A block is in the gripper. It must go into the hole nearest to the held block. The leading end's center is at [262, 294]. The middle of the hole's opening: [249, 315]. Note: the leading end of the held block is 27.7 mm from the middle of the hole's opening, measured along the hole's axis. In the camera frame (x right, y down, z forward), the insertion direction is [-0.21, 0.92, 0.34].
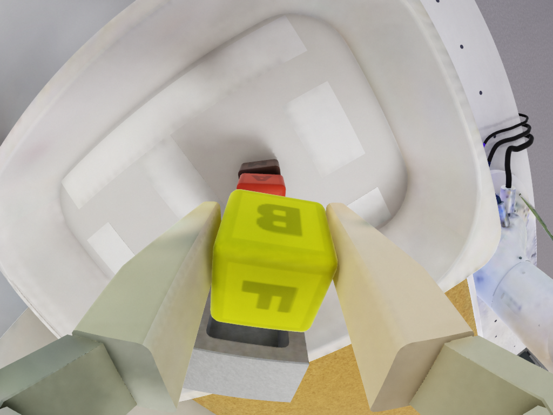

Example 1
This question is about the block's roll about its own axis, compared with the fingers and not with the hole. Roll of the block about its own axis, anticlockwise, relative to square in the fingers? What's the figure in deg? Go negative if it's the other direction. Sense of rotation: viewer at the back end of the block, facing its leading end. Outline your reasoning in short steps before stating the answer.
Across its leading end, its midline runs from [218, 287] to [304, 299]
Square in the fingers, that would run from [218, 288] to [304, 298]
So it's rolled about 1° clockwise
Answer: -1
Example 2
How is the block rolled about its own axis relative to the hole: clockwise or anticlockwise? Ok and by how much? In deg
Clockwise, 1°
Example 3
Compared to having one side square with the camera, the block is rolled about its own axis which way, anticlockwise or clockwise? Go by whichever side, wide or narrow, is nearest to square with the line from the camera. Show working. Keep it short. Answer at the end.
Across its leading end, its midline runs from [218, 287] to [304, 299]
Square to the camera, that would run from [219, 283] to [304, 303]
So it's rolled about 7° anticlockwise
Answer: Anticlockwise
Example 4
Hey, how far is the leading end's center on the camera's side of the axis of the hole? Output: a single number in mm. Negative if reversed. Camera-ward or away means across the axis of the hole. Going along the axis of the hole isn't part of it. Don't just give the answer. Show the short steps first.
Leading end at [262, 294], hole at [249, 315]
Gap along the axis ≈ 27.7 mm
Pushed straight in, it lands at [250, 342]
Its miss has a component of 26.0 px nearer to the camera
Scale that way ≈ 1.51 px/mm
Offset = 26.0 / 1.51 = 17.2 mm
Answer: 17.2
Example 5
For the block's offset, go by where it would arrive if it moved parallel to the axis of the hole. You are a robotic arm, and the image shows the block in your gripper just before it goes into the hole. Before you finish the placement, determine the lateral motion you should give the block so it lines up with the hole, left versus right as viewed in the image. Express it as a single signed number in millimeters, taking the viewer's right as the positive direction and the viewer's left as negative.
-3.2 mm
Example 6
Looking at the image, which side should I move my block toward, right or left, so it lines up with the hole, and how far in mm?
Left, 3.2 mm
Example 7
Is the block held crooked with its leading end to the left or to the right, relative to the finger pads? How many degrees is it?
Left, 9°
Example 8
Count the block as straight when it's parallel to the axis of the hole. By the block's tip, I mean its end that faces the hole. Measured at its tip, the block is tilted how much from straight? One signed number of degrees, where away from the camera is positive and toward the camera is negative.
+11°
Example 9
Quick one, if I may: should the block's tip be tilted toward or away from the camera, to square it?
Toward
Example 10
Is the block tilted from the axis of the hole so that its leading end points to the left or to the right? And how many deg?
Right, 1°
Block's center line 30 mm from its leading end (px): [276, 230]
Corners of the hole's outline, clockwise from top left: [216, 286], [285, 297], [289, 348], [204, 336]
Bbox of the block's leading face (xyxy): [210, 258, 307, 334]
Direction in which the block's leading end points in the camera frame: [-0.18, 0.84, 0.51]
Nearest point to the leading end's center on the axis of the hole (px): [259, 268]
